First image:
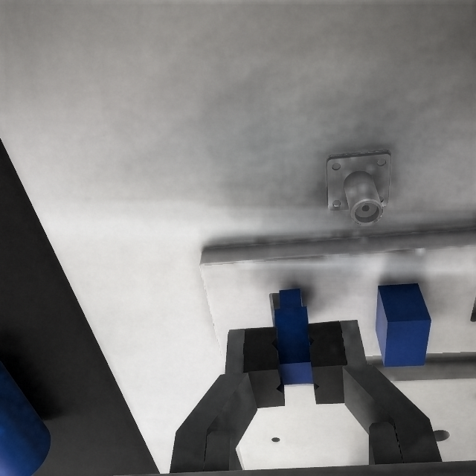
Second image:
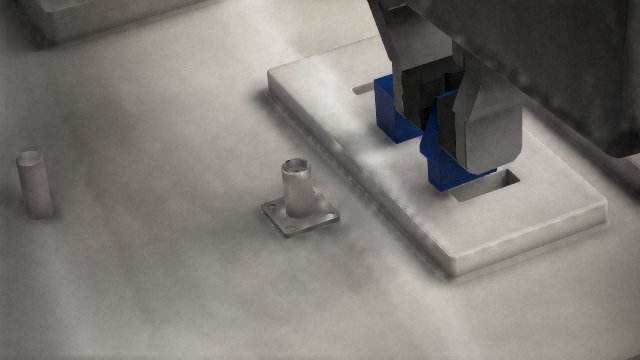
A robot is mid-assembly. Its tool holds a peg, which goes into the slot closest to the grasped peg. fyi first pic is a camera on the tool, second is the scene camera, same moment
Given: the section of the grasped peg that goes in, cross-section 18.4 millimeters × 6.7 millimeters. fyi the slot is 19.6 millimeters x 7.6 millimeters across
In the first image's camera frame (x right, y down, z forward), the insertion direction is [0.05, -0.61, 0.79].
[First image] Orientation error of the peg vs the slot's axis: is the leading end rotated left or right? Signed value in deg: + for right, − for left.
-1
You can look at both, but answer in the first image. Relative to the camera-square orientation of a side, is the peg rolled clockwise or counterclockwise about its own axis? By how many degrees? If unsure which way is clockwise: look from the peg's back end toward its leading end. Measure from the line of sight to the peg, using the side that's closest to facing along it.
3° counterclockwise
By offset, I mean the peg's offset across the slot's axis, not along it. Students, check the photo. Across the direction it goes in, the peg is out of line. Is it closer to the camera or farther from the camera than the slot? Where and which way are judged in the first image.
Closer
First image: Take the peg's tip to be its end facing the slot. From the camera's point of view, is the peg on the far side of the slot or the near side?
The near side
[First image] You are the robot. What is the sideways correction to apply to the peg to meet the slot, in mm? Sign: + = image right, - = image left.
-3 mm
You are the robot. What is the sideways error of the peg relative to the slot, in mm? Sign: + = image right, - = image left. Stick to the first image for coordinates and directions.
+3 mm
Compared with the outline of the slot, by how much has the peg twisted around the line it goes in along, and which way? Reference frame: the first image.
Anticlockwise, 2°.
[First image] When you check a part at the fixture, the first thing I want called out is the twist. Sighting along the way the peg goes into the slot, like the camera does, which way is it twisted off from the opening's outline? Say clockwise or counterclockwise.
counterclockwise
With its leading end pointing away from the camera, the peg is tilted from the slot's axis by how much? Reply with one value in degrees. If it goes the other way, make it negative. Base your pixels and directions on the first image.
0
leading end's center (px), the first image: (292, 309)
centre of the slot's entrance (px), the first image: (282, 313)
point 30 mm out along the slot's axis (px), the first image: (285, 389)
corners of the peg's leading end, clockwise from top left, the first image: (279, 290), (300, 288), (305, 327), (285, 328)
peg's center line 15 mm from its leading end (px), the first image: (294, 345)
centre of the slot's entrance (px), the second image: (483, 185)
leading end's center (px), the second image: (462, 176)
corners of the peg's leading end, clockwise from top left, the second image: (428, 181), (484, 160), (497, 171), (440, 192)
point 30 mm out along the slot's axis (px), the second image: (480, 92)
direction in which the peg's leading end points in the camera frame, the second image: [0.07, 0.83, 0.55]
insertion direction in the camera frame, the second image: [0.08, 0.83, 0.56]
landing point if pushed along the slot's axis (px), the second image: (463, 184)
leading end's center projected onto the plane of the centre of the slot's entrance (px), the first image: (292, 303)
